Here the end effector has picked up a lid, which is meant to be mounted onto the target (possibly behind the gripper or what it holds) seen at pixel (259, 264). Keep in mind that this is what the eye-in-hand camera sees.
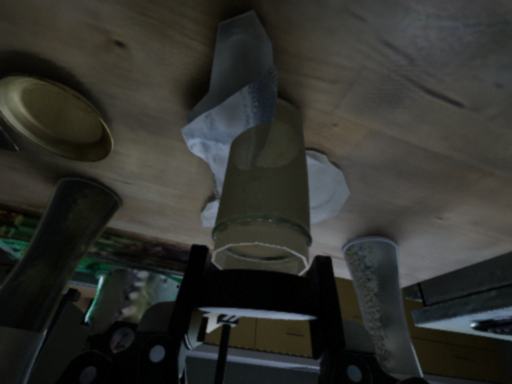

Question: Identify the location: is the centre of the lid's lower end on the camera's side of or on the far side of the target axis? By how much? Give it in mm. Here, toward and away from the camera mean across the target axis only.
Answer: 0.2 mm to the far side

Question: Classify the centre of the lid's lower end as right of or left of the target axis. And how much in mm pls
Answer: 0.6 mm right

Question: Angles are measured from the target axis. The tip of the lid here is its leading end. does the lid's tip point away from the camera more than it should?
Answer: no

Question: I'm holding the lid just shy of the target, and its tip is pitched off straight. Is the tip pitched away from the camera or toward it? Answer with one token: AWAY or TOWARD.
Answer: TOWARD
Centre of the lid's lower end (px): [259, 281]
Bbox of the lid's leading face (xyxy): [201, 266, 318, 291]
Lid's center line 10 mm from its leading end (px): [257, 305]
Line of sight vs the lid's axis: 80°
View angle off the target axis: 69°
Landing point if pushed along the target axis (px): [260, 264]
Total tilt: 8°
